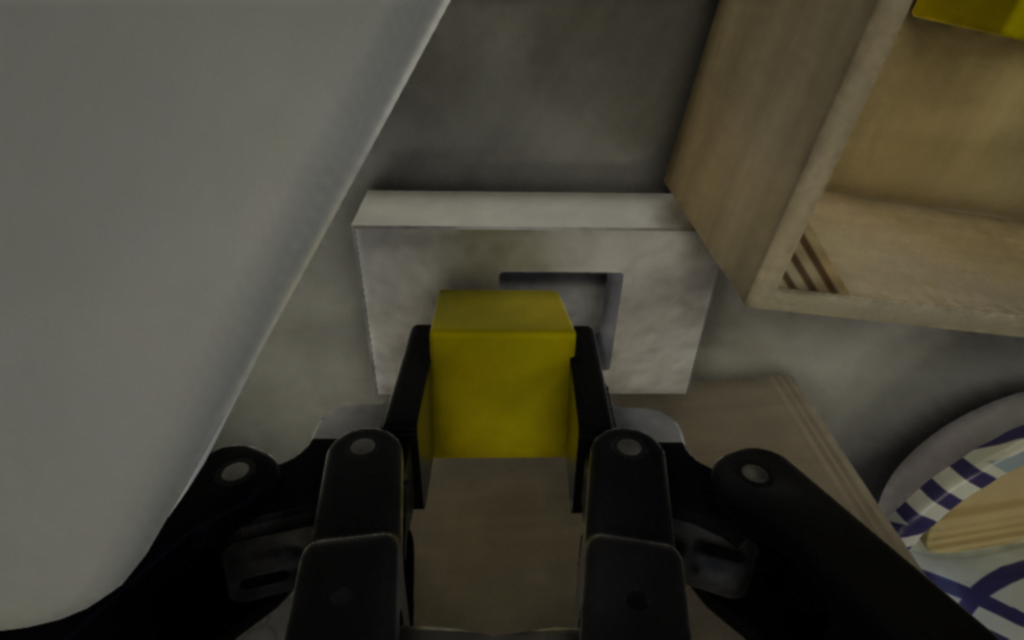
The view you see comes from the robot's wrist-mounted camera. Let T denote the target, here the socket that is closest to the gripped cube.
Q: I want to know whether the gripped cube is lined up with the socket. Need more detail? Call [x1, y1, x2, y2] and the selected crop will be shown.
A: [260, 150, 750, 640]
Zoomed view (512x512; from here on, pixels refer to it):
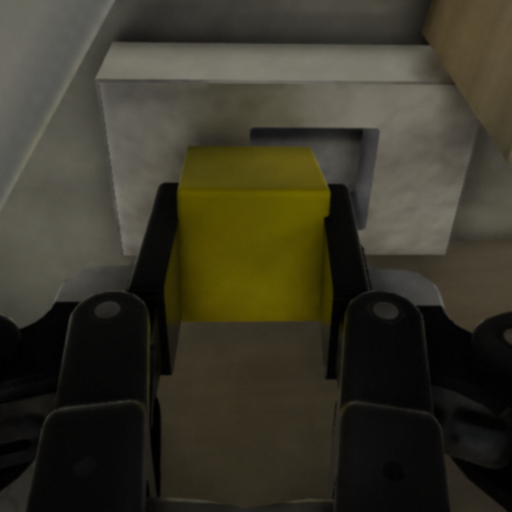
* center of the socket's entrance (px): (311, 181)
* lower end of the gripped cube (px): (248, 203)
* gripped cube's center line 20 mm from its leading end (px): (251, 237)
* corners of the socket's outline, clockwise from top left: (249, 127), (380, 128), (365, 230), (248, 230)
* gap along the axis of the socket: 6 mm
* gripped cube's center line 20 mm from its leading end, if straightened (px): (249, 257)
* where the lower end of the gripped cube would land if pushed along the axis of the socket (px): (248, 189)
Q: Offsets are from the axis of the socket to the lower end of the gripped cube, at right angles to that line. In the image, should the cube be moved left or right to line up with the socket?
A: Right
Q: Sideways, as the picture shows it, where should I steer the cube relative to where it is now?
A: Further right
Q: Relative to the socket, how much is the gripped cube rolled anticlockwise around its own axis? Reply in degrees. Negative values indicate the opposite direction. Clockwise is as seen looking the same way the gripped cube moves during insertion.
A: -0.9
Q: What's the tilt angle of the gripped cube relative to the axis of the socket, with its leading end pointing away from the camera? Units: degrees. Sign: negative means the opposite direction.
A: +14.2
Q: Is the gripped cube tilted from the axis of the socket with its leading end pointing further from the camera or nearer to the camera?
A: further
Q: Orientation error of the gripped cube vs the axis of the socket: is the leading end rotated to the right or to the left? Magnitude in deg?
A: left, 2.9°
